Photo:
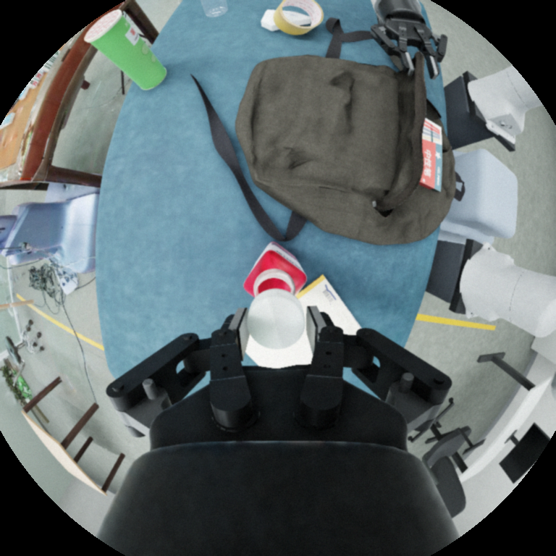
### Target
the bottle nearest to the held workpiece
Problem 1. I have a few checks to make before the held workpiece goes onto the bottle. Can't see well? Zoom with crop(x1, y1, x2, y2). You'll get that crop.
crop(220, 250, 330, 360)
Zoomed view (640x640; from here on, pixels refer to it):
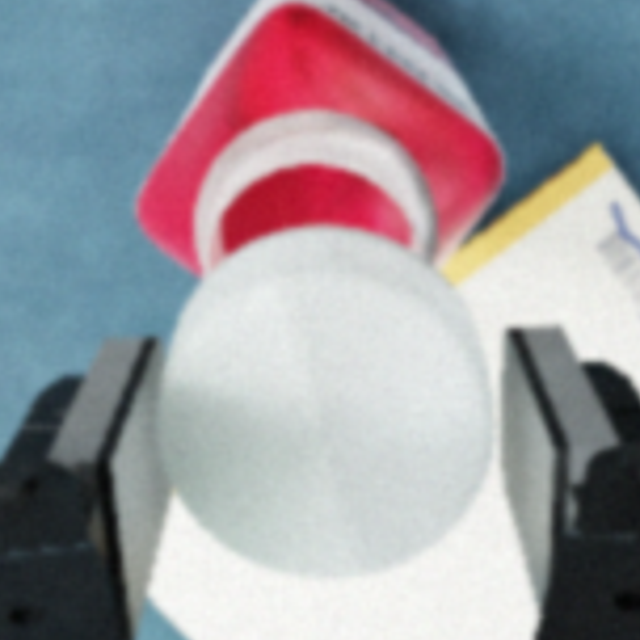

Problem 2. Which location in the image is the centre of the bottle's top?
[314, 268]

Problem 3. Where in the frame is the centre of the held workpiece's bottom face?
[328, 376]

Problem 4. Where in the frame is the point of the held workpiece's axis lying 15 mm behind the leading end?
[327, 425]

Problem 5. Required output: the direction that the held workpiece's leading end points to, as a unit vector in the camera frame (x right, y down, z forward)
[0.00, -0.23, 0.97]

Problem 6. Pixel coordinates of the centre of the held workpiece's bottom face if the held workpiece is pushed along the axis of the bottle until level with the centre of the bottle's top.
[327, 296]

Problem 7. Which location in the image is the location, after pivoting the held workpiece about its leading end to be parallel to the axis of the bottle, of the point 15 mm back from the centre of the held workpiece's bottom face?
[328, 426]

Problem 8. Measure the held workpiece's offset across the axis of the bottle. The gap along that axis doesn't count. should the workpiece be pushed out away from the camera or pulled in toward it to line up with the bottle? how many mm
pulled in toward the camera, 4.6 mm

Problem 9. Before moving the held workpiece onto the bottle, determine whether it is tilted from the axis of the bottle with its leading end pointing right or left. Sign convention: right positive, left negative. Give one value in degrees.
1
